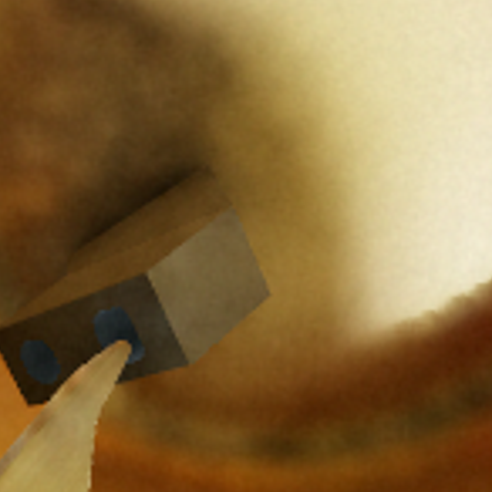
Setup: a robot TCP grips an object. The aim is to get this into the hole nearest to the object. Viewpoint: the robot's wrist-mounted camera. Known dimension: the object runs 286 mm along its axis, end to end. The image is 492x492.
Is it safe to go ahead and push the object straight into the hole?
Not yet. Tilt the object's tail end 8° up in the image and 5° farther from the camera, pivoting on its leading end. Move the object 2.5 mm up in the image and 4.3 mm farther from the camera. Then push it straight in.
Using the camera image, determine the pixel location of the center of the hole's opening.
(118, 336)
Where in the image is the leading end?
(122, 346)
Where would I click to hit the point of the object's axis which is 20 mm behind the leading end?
(81, 395)
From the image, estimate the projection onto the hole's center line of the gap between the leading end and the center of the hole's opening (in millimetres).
5.1
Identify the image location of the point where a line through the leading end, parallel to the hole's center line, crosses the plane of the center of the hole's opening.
(135, 336)
